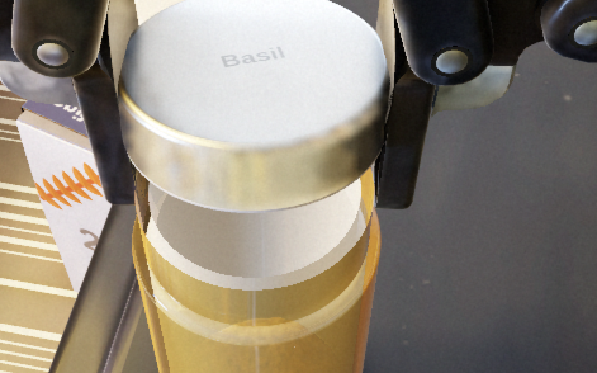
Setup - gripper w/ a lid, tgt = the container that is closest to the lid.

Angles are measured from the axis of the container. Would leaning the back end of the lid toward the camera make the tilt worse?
No

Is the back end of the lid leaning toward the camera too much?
No

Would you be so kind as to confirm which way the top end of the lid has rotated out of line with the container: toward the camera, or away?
Away

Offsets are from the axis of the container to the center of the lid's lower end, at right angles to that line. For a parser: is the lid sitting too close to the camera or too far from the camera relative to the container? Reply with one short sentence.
It is too far from the camera.

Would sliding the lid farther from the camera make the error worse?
Yes
